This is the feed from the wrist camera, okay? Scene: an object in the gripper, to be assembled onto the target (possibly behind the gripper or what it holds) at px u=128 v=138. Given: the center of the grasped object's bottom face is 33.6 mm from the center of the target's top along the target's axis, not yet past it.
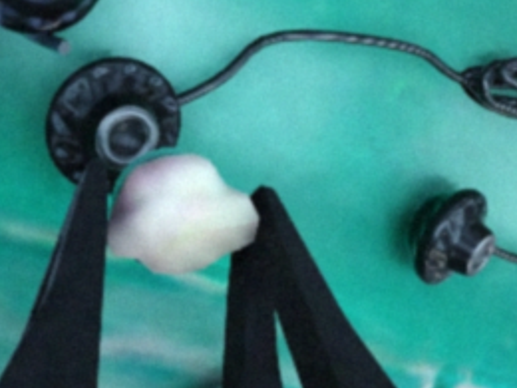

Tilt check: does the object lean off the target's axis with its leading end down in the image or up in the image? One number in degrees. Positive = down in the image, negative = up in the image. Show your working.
Leading end at (167, 200)
10 mm back along its center line: (175, 222)
If it were straight, that would be at (184, 218)
The difference has a component of 2.4 px down in the image
At about 4.51 px/mm, that's 2.4 / 4.51 = 0.5 mm
Its back end leans asin(0.5 / 10) = 3° that way, so its leading end points up in the image
So: -3
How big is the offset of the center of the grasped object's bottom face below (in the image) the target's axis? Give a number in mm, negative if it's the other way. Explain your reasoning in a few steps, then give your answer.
Leading end at (167, 200), target at (128, 138)
Gap along the axis ≈ 33.6 mm
Pushed straight on, it lands at (123, 152)
Its miss has a component of 12.9 px down in the image
Scale that way ≈ 3.52 px/mm
Offset = 12.9 / 3.52 = 3.7 mm
So: 3.7
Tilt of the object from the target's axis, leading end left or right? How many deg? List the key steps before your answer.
Leading end at (167, 200)
10 mm back along its center line: (175, 222)
If it were straight, that would be at (184, 218)
The difference has a component of 9.2 px left
At about 4.55 px/mm, that's 9.2 / 4.55 = 2.0 mm
Its back end leans asin(2.0 / 10) = 12° that way, so its leading end points right
So: 12 degrees right
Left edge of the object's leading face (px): (111, 203)
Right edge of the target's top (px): (160, 134)
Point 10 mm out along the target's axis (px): (139, 150)
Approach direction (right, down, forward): [-0.36, -0.18, 0.91]
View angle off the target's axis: 25 degrees
